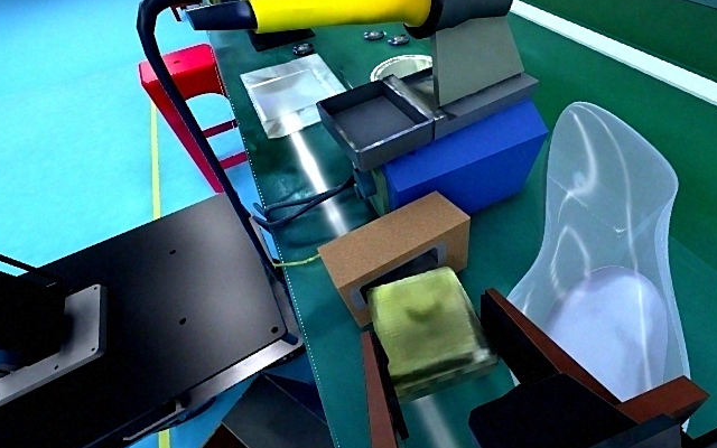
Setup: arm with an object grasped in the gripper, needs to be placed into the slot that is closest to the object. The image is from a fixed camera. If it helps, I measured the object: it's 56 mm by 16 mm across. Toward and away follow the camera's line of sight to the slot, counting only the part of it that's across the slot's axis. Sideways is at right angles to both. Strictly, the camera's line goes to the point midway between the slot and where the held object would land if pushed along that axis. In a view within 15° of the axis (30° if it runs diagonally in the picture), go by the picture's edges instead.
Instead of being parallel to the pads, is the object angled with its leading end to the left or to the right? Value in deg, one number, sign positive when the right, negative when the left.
2

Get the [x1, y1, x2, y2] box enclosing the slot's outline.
[358, 246, 438, 304]

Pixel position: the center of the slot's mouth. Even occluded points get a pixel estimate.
(401, 275)

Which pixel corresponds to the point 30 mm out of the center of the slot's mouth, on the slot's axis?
(425, 307)

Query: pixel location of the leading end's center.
(408, 283)

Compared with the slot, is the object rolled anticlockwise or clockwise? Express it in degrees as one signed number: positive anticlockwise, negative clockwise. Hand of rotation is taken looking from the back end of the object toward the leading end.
-3

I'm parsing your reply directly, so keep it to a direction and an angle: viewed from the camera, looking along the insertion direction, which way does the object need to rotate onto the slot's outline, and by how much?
counterclockwise 3°

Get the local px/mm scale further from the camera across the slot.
0.9

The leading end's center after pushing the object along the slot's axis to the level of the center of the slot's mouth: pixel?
(401, 272)

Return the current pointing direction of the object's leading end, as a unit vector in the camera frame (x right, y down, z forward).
[-0.28, -0.69, 0.67]

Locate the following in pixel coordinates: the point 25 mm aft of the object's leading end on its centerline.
(421, 315)

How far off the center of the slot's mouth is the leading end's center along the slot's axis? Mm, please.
10.2 mm

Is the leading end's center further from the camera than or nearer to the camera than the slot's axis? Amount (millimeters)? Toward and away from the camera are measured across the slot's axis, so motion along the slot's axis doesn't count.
2.2 mm nearer

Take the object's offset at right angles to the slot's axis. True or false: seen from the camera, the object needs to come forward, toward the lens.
False

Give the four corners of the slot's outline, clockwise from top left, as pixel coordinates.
(358, 288), (437, 246), (438, 263), (366, 304)
